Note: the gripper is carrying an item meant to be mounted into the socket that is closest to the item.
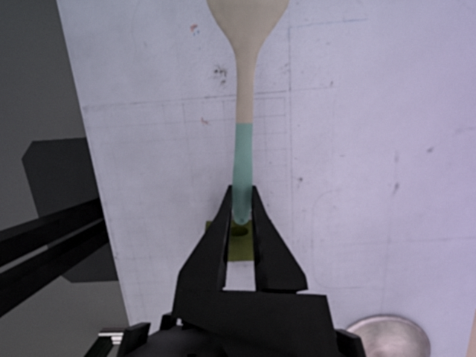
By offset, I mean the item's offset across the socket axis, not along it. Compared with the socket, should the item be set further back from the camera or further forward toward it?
Further forward
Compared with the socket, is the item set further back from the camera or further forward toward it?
Further back
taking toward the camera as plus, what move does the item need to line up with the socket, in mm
+4.5 mm
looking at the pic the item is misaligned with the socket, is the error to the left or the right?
to the right
